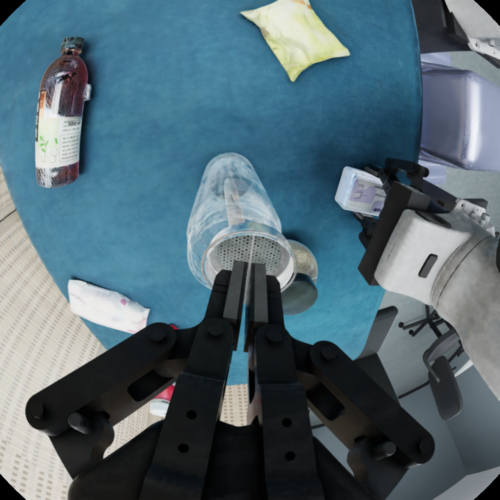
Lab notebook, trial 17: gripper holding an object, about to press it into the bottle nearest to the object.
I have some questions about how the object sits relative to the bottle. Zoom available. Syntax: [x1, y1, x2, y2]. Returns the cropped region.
[160, 140, 350, 330]
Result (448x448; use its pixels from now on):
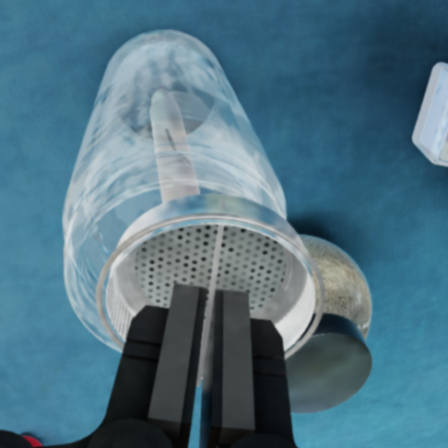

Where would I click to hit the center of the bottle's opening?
(180, 282)

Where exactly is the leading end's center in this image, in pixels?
(210, 269)

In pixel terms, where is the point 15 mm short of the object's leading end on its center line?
(210, 314)

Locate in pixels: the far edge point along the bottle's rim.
(192, 357)

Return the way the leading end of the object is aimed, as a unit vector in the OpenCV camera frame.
[-0.01, -0.63, 0.77]

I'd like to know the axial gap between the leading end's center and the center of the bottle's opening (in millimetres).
5 mm

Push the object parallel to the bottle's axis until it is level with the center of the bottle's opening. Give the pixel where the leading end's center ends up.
(208, 258)

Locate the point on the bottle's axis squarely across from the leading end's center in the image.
(181, 294)

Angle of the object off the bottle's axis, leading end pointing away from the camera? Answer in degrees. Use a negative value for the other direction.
-5

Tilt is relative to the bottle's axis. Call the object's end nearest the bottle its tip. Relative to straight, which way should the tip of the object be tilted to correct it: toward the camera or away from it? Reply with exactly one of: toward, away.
away

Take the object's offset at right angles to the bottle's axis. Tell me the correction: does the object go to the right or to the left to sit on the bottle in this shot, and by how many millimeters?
To the left, 8 millimeters

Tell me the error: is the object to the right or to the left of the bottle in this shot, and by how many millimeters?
To the right, 8 millimeters

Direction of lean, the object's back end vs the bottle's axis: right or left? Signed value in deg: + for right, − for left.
-6

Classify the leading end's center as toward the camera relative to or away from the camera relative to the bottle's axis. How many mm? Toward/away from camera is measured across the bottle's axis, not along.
toward, 6 mm

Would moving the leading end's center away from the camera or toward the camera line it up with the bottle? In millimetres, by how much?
away, 6 mm

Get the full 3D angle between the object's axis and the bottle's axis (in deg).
8 deg
